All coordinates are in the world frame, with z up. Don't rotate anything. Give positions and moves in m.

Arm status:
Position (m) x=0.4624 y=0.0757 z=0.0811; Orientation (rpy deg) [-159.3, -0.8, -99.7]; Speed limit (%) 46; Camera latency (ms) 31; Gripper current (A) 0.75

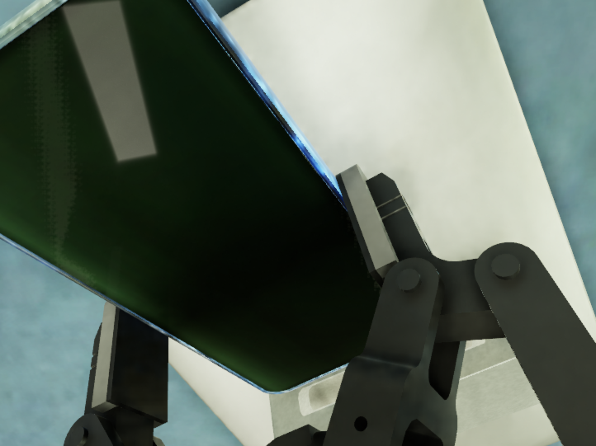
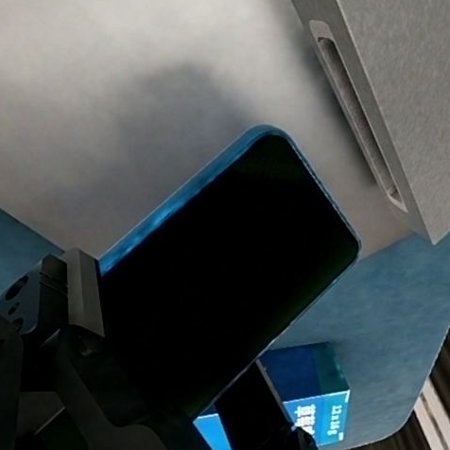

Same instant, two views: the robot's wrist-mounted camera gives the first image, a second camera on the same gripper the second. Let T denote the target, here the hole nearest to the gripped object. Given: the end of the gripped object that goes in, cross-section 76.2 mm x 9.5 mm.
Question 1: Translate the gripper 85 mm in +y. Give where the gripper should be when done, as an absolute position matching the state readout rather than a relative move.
x=0.4624 y=0.1607 z=0.0811
